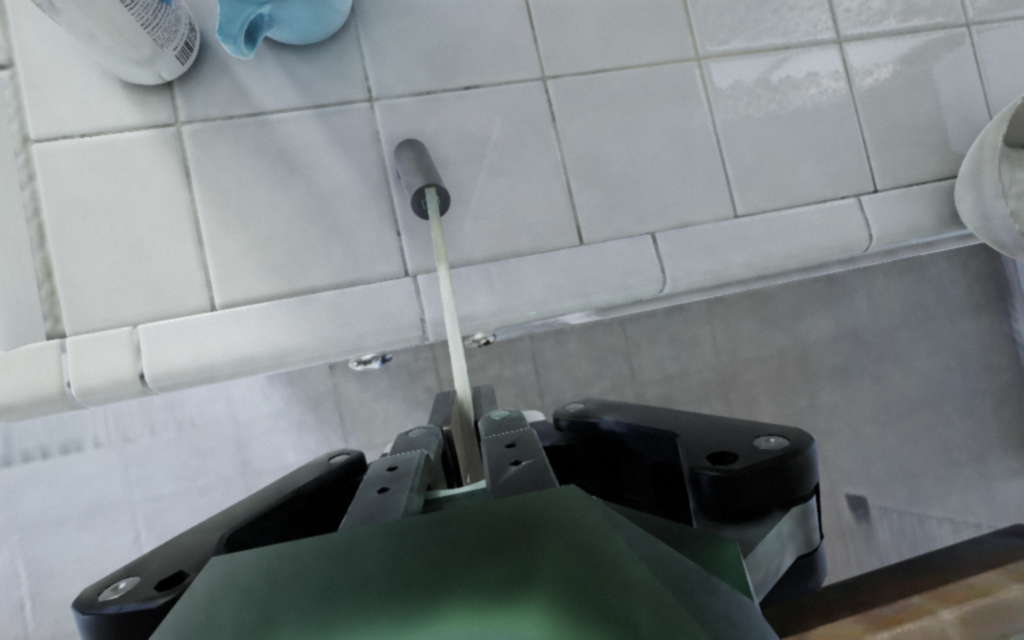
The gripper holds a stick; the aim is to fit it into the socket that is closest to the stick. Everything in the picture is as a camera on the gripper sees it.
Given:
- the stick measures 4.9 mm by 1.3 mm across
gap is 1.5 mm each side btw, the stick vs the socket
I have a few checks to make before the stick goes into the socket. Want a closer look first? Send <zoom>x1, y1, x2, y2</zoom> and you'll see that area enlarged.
<zoom>370, 160, 470, 260</zoom>
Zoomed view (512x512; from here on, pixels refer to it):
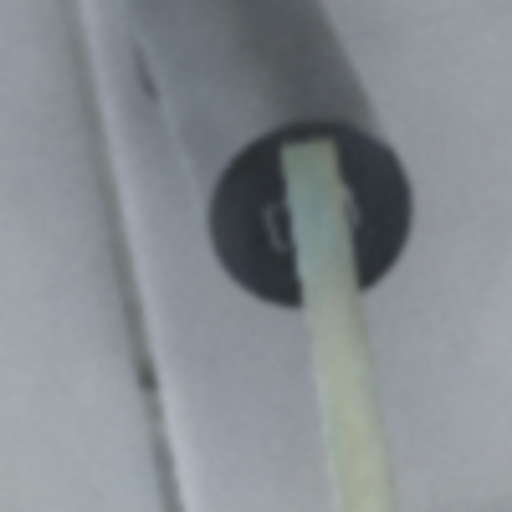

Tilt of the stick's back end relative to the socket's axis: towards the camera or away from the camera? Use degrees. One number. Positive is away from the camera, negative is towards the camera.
5.9

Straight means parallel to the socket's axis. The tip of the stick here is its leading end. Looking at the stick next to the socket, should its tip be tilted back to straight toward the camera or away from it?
Its tip should be tilted back away from the camera.

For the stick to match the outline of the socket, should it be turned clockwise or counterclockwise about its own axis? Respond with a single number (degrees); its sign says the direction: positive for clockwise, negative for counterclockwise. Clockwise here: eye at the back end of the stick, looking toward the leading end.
-6.2

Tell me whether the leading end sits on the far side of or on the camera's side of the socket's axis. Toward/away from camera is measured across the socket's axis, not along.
camera's side
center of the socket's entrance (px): (312, 217)
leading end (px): (308, 148)
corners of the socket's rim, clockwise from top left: (267, 211), (344, 185), (356, 222), (280, 248)
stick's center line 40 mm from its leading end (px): (352, 417)
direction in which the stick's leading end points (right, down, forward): [-0.19, -0.72, 0.66]
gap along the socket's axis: 4.5 mm
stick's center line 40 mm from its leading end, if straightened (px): (399, 355)
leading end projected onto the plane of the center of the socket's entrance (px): (299, 128)
